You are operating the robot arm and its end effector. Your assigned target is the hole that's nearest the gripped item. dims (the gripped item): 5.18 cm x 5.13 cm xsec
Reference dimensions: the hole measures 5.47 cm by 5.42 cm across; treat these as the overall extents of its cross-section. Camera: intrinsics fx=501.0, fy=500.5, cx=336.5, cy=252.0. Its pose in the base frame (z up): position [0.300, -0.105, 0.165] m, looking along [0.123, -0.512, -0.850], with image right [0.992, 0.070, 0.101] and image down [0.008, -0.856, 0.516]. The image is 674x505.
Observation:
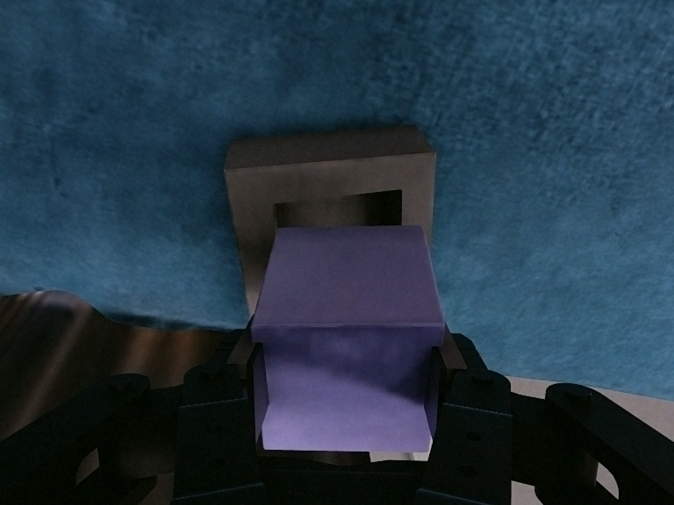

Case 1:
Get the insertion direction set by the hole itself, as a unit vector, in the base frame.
[0.00, 0.00, -1.00]
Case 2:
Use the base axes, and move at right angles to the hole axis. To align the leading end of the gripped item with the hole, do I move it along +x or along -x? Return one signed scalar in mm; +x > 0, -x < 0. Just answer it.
0.5
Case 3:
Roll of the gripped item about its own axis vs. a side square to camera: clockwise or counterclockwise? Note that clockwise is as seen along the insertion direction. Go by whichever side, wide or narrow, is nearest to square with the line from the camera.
Counterclockwise
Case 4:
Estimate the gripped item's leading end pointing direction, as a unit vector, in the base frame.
[0.14, 0.03, -0.99]
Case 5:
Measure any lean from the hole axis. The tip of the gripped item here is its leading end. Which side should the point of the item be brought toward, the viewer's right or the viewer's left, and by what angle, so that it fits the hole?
The viewer's left, 8°
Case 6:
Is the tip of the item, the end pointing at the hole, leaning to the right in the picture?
Yes
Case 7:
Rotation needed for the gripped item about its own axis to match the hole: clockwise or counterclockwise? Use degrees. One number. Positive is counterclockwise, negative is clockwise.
2
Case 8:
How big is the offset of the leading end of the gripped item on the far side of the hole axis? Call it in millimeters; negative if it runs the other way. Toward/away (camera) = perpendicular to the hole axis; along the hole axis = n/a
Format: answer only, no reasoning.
-5.9
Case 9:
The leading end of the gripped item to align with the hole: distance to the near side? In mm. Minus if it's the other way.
-5.9
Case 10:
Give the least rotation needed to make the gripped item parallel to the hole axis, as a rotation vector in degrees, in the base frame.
[-2, 8, 0]
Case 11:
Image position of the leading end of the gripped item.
x=348, y=285
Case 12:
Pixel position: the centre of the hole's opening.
x=339, y=252
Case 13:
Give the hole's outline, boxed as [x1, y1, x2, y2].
[268, 189, 402, 309]
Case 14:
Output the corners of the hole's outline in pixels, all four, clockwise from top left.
x=268, y=201, x=402, y=189, x=399, y=297, x=283, y=309
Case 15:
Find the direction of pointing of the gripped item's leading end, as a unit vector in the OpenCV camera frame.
[0.04, -0.53, 0.84]
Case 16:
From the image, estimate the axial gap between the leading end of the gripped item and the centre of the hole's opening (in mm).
33.0 mm
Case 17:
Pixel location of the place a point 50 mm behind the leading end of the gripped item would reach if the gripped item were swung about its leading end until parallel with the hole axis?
x=369, y=385
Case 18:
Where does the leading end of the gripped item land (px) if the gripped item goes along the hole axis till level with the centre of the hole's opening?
x=338, y=240
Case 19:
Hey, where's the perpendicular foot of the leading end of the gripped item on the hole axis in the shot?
x=348, y=298
